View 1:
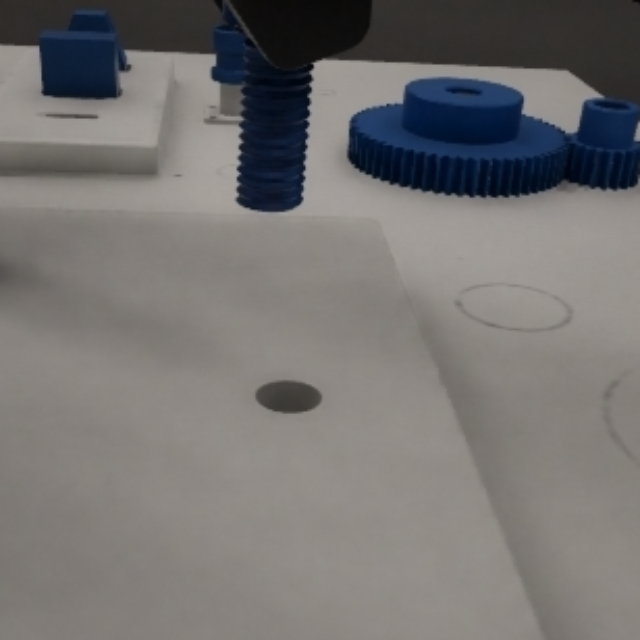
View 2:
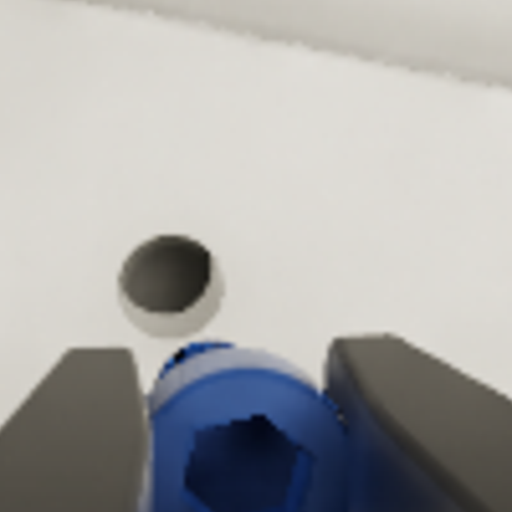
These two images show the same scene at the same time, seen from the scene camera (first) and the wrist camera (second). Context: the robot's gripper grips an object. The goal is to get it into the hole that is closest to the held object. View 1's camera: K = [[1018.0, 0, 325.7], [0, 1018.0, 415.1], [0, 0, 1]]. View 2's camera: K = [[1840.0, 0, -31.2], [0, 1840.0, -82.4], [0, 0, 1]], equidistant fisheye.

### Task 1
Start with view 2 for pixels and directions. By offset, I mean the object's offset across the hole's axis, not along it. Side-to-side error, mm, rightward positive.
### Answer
2 mm
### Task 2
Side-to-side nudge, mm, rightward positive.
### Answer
-2 mm
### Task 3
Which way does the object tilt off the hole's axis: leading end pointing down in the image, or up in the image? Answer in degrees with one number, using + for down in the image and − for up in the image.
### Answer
1.4
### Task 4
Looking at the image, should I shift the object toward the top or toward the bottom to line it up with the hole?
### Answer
Shift it toward the top of the image.
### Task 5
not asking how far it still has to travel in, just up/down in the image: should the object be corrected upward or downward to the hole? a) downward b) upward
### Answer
b
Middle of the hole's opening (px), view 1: (288, 395)
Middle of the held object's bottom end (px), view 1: (269, 201)
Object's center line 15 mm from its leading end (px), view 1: (277, 74)
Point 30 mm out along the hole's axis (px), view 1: (299, 182)
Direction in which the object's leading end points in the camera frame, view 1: [-0.09, 0.86, 0.50]
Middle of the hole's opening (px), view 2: (170, 287)
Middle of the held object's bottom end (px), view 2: (208, 394)
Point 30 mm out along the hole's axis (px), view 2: (187, 342)
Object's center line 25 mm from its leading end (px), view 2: (239, 464)
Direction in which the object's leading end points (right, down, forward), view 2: [0.06, 0.09, 0.99]
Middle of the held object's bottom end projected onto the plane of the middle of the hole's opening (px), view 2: (189, 334)
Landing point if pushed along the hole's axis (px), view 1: (262, 404)
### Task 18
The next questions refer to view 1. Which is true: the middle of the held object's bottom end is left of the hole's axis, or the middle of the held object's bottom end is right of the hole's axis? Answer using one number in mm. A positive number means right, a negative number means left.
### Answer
-4
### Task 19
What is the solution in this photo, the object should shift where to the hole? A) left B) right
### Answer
B
